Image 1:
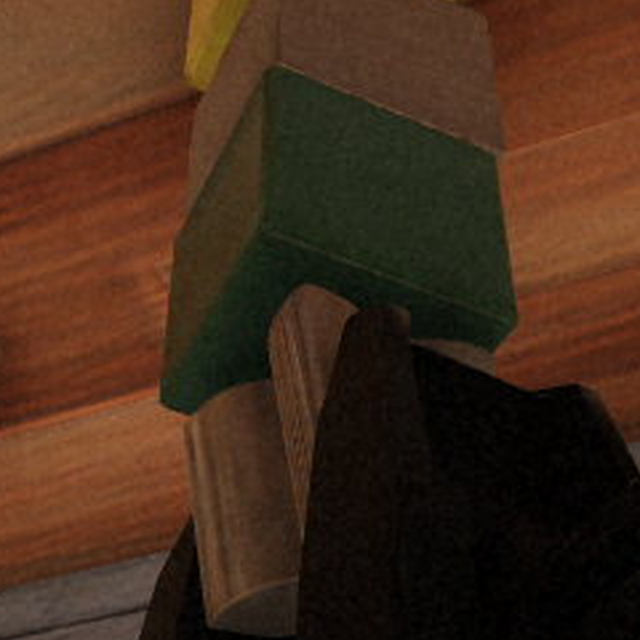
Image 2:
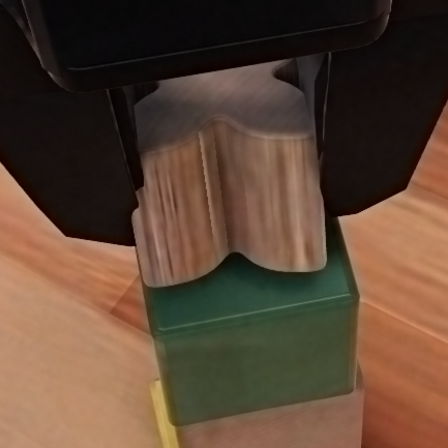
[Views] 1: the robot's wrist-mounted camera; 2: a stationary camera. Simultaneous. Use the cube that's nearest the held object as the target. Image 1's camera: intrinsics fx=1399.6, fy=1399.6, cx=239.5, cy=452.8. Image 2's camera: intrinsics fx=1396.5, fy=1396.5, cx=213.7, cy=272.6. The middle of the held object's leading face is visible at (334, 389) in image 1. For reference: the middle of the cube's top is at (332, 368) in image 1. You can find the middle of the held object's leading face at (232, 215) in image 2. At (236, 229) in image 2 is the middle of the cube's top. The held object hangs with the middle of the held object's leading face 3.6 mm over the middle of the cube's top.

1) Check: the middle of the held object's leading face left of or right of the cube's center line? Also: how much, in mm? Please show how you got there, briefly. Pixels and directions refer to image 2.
Leading end at (232, 215), cube at (236, 229)
Gap along the axis ≈ 3.6 mm
Pushed straight on, it lands at (233, 230)
Its miss has a component of 3.3 px left
Scale that way ≈ 7.21 px/mm
Offset = 3.3 / 7.21 = 0.5 mm
=> left, 0.5 mm
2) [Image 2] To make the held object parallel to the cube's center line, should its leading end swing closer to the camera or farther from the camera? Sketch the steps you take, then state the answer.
If it were straight, the held object would be seen about 35° from end-on
It's seen about 44° from end-on
Its back end leans 44 - 35 = 9° farther from the camera, so its leading end points closer to the camera
=> farther
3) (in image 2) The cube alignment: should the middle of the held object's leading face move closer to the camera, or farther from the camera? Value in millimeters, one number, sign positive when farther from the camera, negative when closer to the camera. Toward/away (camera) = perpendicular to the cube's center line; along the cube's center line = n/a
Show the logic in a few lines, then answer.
Image 2: leading end at (232, 215), cube at (236, 229)
Image 1: leading end at (334, 389), cube at (332, 368)
Let g be the gap along the axis, d the offset away from image 2's camera, and s the offset to the right in image 2
s ≈ -0.5 mm
In image 2 it looks 1.9 mm out along the axis: 0.56 g + 0.83 d = 1.9
In image 1 it looks 0.2 mm across the axis (right is positive): 0.83 d - 0.55 s = 0.2
Solving: g = 3.5 mm, d = -0.1 mm
=> 0.1
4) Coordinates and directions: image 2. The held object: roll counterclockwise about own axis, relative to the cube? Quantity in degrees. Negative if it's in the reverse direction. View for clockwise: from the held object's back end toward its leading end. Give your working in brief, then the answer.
Across its leading end, its midline runs from (142, 224) to (321, 206)
Matched to the cube, that would run from (143, 232) to (320, 199)
So it's rolled about 7° clockwise
=> -7
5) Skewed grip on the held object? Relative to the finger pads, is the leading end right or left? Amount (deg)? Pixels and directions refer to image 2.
left, 1°
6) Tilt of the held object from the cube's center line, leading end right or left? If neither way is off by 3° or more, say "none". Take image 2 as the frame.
none
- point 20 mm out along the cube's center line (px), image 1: (333, 516)
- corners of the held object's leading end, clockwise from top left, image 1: (300, 277), (499, 346), (362, 483), (174, 431)
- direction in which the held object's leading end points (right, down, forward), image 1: [-0.12, -0.79, 0.61]
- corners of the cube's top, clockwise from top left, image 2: (119, 166), (315, 129), (362, 297), (151, 338)
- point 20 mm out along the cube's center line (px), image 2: (229, 141)
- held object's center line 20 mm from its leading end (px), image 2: (218, 105)
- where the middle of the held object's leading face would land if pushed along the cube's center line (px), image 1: (333, 365)
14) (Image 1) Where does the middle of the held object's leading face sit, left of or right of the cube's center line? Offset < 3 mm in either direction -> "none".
none
